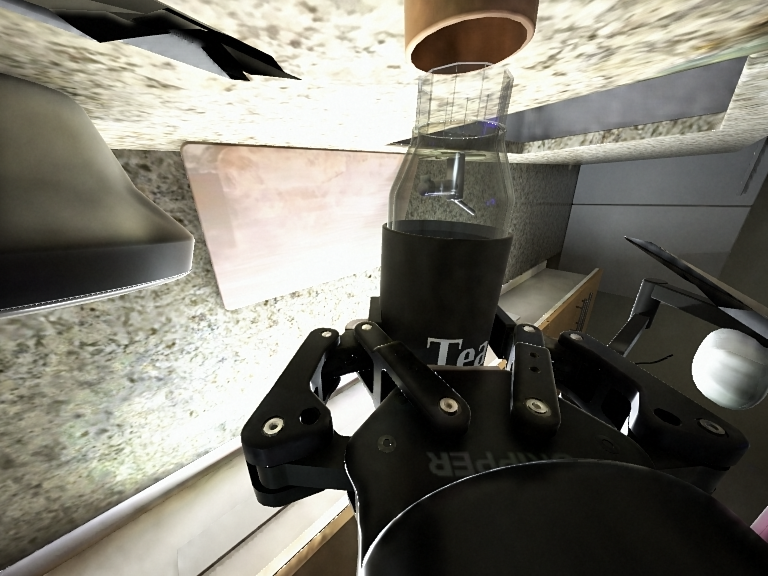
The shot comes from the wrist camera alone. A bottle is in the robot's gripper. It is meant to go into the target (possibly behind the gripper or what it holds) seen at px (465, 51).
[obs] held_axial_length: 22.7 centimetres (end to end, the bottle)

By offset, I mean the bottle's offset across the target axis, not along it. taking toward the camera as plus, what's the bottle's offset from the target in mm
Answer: -13.2 mm
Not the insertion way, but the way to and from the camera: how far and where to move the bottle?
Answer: 13.2 mm closer to the camera
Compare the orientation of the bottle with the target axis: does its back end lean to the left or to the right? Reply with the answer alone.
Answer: left
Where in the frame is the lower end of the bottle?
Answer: (463, 83)
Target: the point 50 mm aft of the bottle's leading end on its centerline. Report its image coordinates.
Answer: (448, 202)
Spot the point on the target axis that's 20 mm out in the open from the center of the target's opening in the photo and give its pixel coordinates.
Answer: (461, 112)
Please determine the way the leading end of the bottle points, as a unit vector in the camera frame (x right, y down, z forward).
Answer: [0.04, -0.93, -0.38]
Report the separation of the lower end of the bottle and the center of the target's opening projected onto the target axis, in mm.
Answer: 6.1 mm
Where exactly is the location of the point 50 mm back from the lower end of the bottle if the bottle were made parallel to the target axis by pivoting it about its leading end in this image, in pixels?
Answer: (457, 202)
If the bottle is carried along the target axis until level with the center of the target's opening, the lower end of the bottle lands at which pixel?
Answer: (464, 65)
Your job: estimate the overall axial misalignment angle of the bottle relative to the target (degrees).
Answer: 5.3 degrees
